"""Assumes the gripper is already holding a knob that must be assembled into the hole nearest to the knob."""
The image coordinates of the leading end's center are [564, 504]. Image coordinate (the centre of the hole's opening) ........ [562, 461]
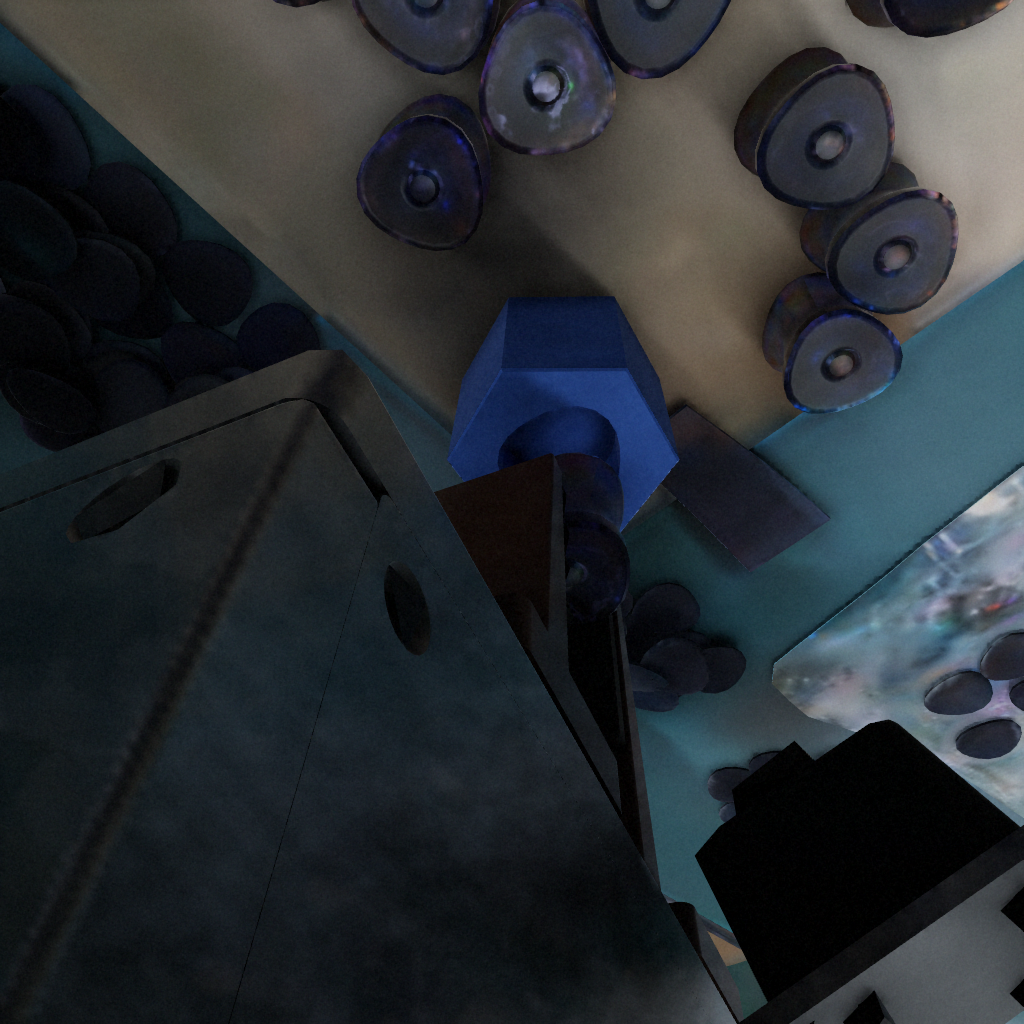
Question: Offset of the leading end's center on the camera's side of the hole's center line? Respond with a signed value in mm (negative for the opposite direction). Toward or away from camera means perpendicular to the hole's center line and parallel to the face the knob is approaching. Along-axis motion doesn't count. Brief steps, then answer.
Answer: Leading end at [564, 504], hole at [562, 461]
Gap along the axis ≈ 11.8 mm
Pushed straight in, it lands at [563, 469]
Its miss has a component of 8.2 px away from the camera
Scale that way ≈ 4.18 px/mm
Offset = 8.2 / 4.18 = 2.0 mm
=> -2.0
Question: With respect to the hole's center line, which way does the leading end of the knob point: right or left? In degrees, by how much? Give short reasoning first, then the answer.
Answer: Leading end at [564, 504]
10 mm back along its center line: [565, 537]
If it were straight, that would be at [565, 536]
The difference has a component of 0.2 px left
At about 5.6 px/mm, that's 0.2 / 5.6 = 0.0 mm
Its tail end leans asin(0.0 / 10) = 0° that way
=> 0°
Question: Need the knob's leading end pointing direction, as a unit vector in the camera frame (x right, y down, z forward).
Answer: [0.04, -0.60, 0.80]
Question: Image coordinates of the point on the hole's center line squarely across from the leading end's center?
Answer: [563, 495]
